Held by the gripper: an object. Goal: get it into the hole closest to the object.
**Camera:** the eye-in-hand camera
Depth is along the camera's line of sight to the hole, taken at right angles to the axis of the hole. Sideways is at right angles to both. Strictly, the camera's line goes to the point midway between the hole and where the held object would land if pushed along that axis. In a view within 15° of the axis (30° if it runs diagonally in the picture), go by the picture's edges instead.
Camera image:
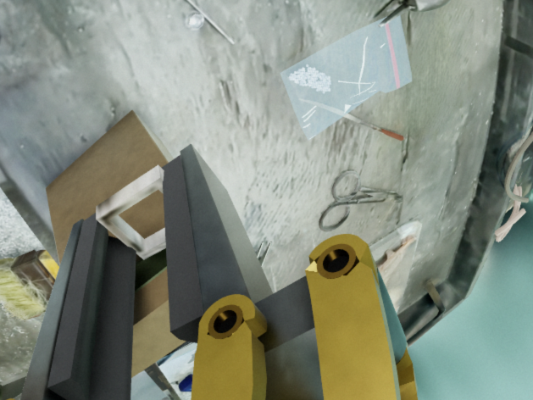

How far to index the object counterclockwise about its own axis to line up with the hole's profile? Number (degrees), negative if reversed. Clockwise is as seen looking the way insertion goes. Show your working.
Across its leading end, its midline runs from (143, 253) to (207, 218)
Matched to the hole, that would run from (145, 260) to (204, 211)
So it's rolled about 15° clockwise
Answer: 15
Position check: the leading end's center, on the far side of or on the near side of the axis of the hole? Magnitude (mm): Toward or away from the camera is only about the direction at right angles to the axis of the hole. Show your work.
Leading end at (174, 236), hole at (149, 266)
Gap along the axis ≈ 0.5 mm
Pushed straight in, it lands at (174, 237)
Its miss has a component of 1.3 px to the near side
Scale that way ≈ 1.94 px/mm
Offset = 1.3 / 1.94 = 0.7 mm
Answer: Near side, 0.7 mm
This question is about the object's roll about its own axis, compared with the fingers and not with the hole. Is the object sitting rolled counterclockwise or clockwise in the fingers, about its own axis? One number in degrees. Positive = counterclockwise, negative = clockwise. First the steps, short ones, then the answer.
Across its leading end, its midline runs from (143, 253) to (207, 218)
Square in the fingers, that would run from (143, 255) to (206, 216)
So it's rolled about 5° clockwise
Answer: -5
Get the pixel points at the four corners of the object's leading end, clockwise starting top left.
(142, 247), (205, 212), (208, 225), (143, 259)
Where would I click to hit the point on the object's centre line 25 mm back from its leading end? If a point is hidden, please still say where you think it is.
(129, 199)
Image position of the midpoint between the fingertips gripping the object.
(148, 210)
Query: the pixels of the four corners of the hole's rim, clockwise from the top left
(113, 282), (179, 230), (189, 247), (120, 302)
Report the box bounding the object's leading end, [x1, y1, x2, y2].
[142, 212, 208, 259]
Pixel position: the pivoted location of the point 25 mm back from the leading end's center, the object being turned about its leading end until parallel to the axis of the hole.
(130, 199)
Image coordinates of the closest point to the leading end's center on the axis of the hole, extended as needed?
(149, 265)
